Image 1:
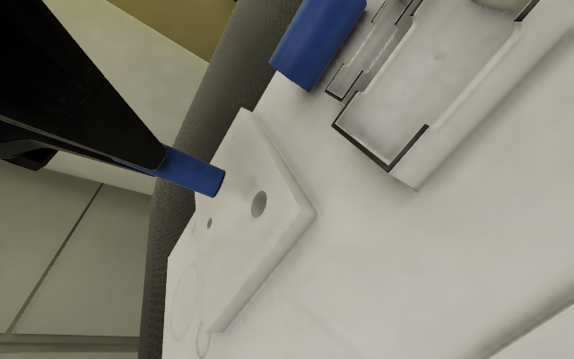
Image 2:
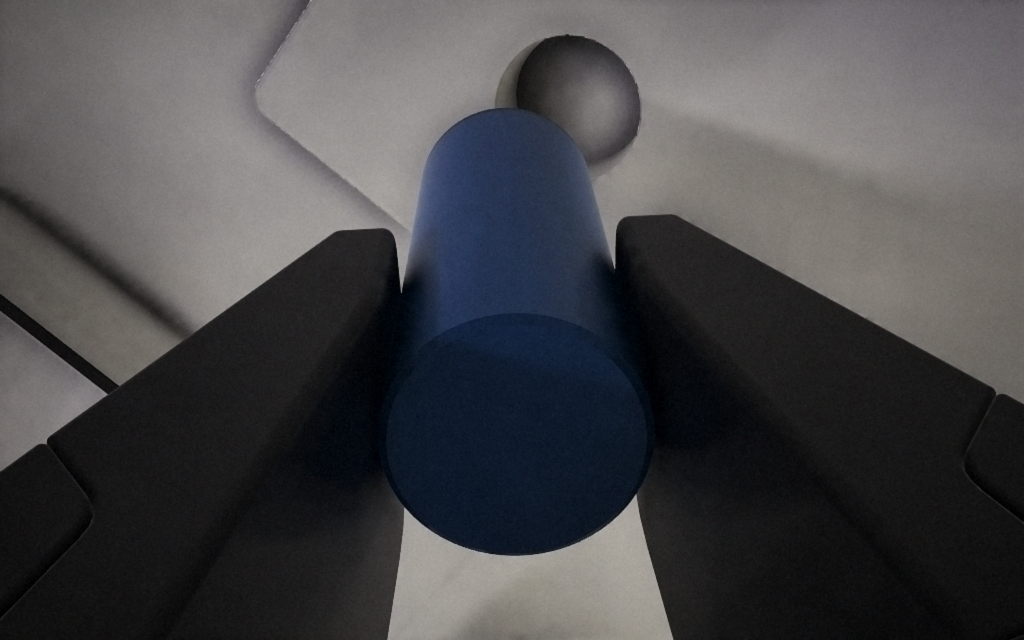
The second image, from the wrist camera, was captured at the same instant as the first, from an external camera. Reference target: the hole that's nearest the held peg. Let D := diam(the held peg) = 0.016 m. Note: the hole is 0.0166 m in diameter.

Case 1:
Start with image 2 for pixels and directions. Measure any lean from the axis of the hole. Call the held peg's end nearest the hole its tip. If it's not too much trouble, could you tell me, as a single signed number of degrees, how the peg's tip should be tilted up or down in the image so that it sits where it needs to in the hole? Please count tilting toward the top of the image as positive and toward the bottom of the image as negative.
-6°
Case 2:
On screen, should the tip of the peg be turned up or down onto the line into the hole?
down
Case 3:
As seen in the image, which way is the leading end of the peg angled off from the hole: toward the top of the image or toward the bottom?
top
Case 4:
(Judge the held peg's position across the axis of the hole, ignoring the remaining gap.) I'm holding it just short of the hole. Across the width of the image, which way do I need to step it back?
To the right.
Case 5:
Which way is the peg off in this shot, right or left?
It's off to the left.
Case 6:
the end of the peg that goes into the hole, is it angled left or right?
left
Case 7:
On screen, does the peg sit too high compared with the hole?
No
